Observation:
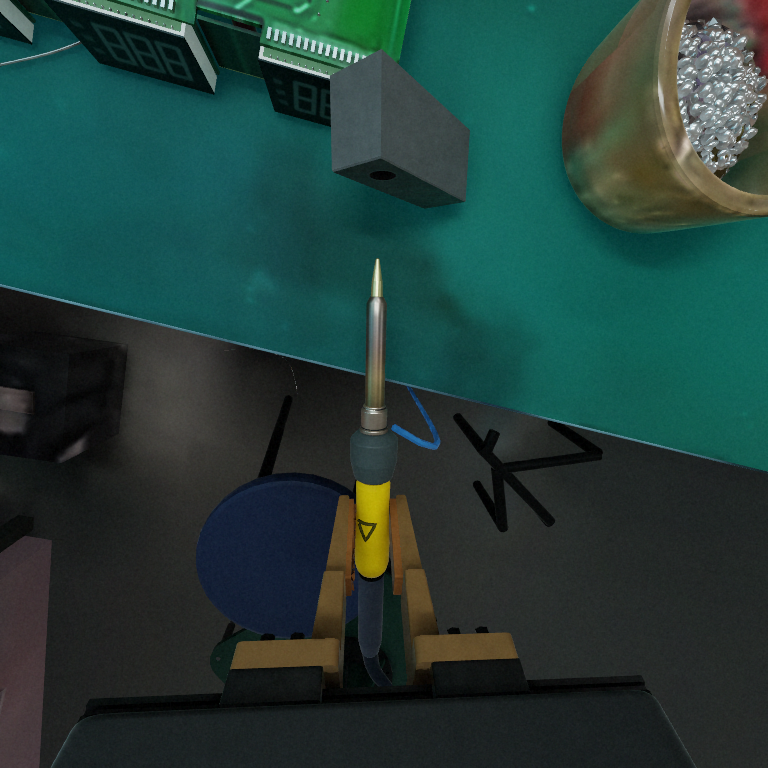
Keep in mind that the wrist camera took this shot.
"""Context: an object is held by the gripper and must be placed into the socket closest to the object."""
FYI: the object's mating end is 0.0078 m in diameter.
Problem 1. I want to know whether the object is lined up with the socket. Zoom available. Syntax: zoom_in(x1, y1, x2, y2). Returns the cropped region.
zoom_in(240, 150, 450, 360)
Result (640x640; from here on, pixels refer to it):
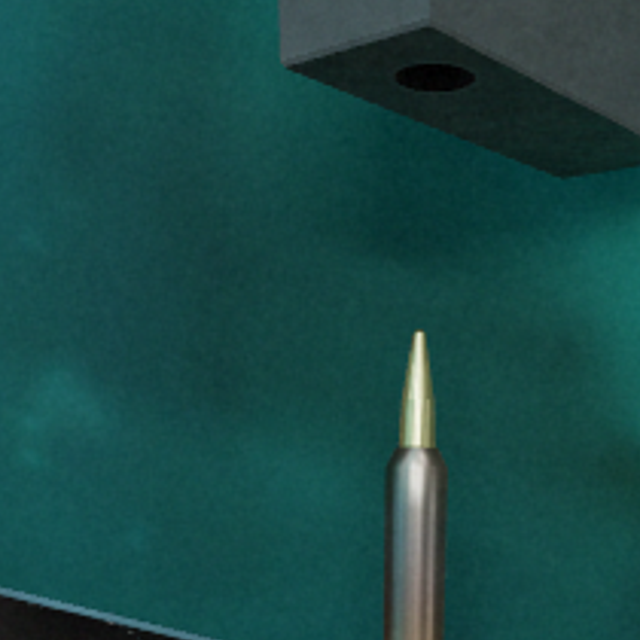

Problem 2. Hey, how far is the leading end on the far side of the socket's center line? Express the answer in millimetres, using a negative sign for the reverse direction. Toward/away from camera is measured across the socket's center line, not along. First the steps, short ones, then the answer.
Leading end at (419, 328), socket at (434, 78)
Gap along the axis ≈ 26.4 mm
Pushed straight in, it lands at (420, 84)
Its miss has a component of 6.4 px to the far side
Scale that way ≈ 2.99 px/mm
Offset = 6.4 / 2.99 = 2.1 mm
Answer: 2.1

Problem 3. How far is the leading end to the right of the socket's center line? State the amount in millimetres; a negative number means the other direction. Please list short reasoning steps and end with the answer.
Leading end at (419, 328), socket at (434, 78)
Gap along the axis ≈ 26.4 mm
Pushed straight in, it lands at (420, 84)
Its miss has a component of 13.6 px left
Scale that way ≈ 8.83 px/mm
Offset = 13.6 / 8.83 = 1.5 mm
Answer: -1.5

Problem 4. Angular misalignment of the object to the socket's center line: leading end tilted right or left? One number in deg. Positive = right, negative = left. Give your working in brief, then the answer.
Leading end at (419, 328)
30 mm back along its center line: (414, 579)
If it were straight, that would be at (417, 578)
The difference has a component of 3.5 px left
At about 7.89 px/mm, that's 3.5 / 7.89 = 0.4 mm
Its rear end leans asin(0.4 / 30) = 1° that way, so its leading end points right
Answer: 1

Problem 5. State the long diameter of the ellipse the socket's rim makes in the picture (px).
82 px

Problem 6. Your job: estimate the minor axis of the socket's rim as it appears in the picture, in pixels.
28 px

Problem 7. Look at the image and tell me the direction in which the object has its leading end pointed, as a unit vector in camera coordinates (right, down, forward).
[0.03, -0.97, -0.22]
